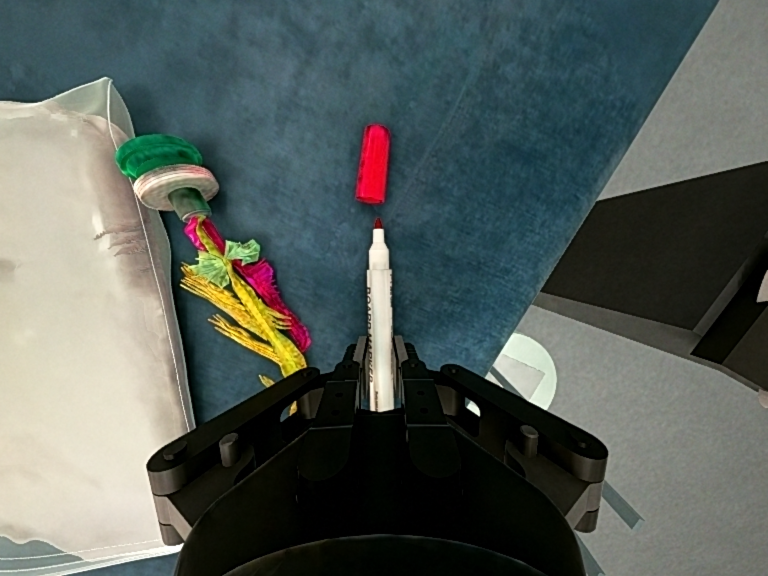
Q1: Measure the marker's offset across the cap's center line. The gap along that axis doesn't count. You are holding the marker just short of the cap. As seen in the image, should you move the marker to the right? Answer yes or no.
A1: No
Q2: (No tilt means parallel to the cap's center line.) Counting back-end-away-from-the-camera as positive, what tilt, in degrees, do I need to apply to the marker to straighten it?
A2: 4 degrees
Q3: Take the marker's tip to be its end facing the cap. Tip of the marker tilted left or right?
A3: Left
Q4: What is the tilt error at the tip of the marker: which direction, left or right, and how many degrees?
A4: Left, 8°
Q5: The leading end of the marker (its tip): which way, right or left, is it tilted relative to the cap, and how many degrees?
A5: Left, 8°
